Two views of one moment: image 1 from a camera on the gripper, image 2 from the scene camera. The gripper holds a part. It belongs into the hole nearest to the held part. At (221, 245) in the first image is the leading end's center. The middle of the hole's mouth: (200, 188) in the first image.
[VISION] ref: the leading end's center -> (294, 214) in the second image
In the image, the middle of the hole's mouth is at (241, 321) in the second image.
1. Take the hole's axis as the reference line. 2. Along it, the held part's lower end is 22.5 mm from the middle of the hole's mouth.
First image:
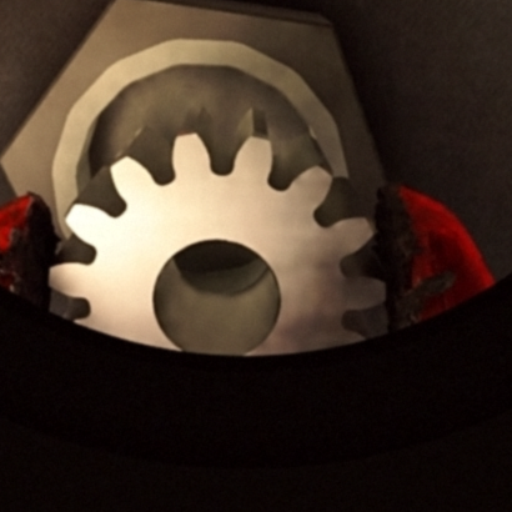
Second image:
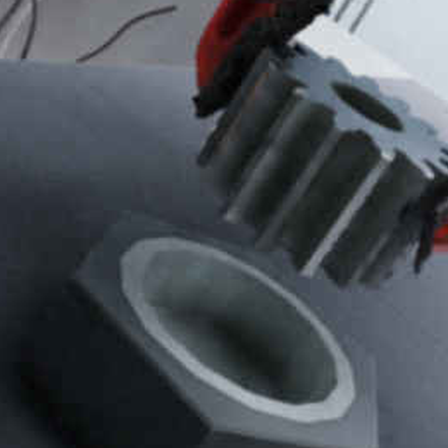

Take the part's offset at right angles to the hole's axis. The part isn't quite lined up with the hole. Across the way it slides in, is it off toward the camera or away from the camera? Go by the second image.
away
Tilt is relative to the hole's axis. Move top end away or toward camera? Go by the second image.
away
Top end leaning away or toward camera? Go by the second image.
toward
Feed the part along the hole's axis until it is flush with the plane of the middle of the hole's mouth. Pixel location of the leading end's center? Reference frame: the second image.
(233, 306)
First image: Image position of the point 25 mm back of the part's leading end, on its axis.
(216, 300)
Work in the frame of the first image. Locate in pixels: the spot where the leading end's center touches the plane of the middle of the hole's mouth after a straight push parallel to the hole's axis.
(221, 202)
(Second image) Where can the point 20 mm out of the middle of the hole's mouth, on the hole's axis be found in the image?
(296, 239)
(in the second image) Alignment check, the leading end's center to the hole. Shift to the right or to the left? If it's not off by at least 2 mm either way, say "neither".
right
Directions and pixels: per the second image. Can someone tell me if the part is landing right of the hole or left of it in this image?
It's landing left of it.
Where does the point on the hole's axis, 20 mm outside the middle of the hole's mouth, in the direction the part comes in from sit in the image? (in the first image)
(197, 224)
